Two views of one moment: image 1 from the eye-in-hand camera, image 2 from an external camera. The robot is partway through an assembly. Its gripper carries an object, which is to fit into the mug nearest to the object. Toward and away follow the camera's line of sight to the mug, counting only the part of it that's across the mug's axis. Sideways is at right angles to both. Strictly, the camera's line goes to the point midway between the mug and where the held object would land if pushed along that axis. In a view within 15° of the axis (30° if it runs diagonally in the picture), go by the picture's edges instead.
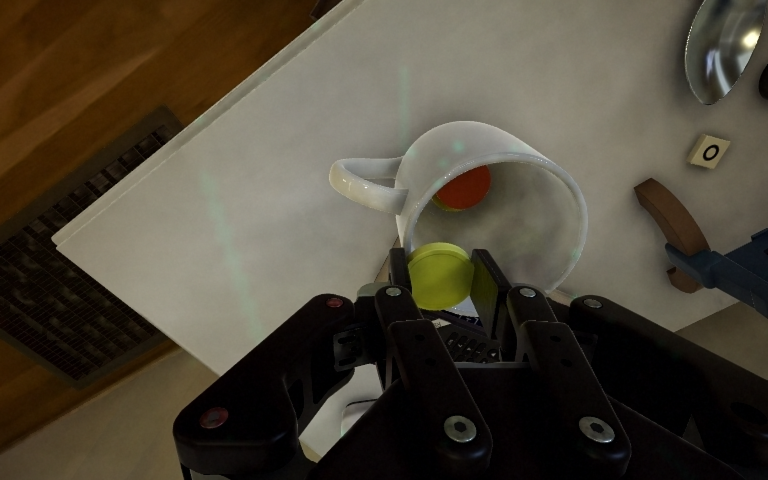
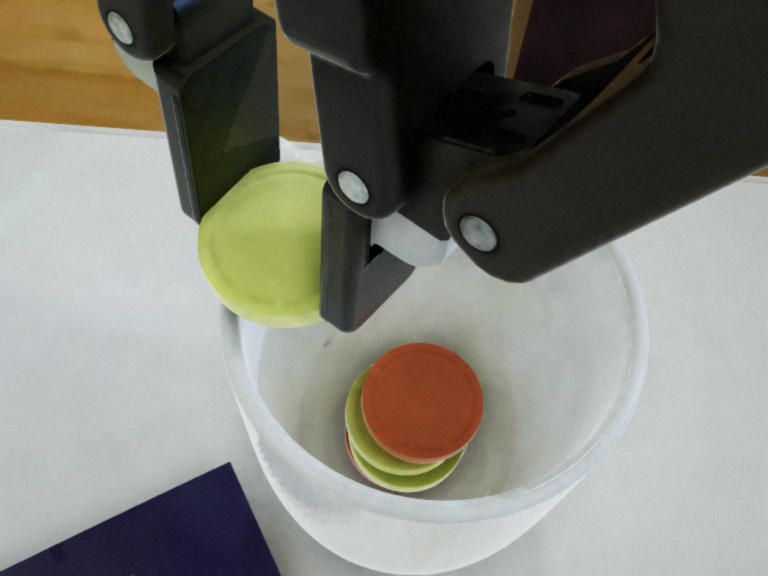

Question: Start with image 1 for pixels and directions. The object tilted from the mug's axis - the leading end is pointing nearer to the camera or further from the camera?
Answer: nearer

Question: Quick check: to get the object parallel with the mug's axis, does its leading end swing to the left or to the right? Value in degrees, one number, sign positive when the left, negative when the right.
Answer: 3

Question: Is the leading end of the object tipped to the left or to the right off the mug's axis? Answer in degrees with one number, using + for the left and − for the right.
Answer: -3

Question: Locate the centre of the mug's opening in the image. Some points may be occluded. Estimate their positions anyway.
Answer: x=495, y=244

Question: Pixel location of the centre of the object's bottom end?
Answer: x=436, y=273

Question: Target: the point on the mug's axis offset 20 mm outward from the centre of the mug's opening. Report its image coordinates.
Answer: x=511, y=268

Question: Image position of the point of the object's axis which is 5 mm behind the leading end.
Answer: x=438, y=280

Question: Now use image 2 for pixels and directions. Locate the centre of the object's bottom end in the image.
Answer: x=290, y=249

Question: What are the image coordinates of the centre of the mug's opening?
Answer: x=435, y=302

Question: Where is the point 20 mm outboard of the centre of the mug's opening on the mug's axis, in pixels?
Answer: x=448, y=249

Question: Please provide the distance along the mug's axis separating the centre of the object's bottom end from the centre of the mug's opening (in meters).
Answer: 0.0055 m

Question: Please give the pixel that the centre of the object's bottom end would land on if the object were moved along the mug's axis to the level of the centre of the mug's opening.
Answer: x=292, y=263

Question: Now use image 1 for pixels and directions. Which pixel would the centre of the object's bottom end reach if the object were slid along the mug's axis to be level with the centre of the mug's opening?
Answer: x=434, y=267
